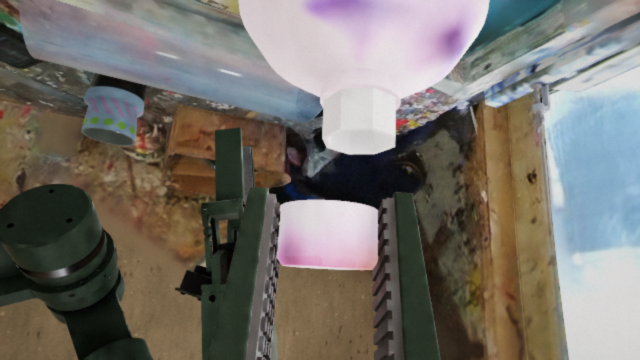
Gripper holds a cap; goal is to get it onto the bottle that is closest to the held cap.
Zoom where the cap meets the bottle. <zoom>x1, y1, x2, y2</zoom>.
<zoom>230, 40, 460, 270</zoom>
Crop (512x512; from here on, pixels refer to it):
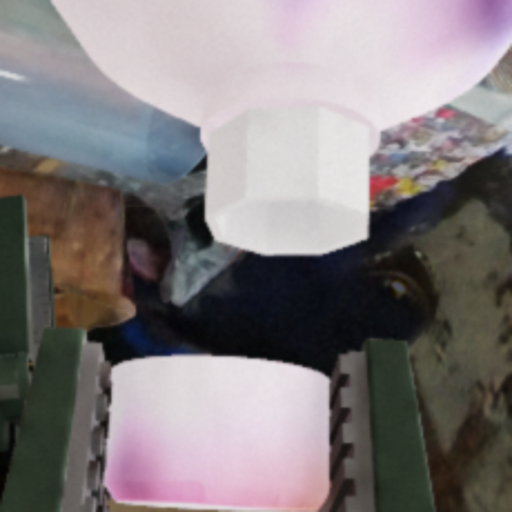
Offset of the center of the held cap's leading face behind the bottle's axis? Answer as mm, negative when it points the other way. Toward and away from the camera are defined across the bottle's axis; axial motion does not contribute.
-0.5
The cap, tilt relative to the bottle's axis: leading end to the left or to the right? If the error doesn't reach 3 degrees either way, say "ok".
ok
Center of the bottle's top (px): (287, 228)
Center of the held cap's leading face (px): (220, 378)
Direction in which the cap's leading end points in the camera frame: [0.05, -0.96, 0.26]
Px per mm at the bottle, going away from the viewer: 2.7
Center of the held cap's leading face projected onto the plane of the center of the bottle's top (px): (227, 224)
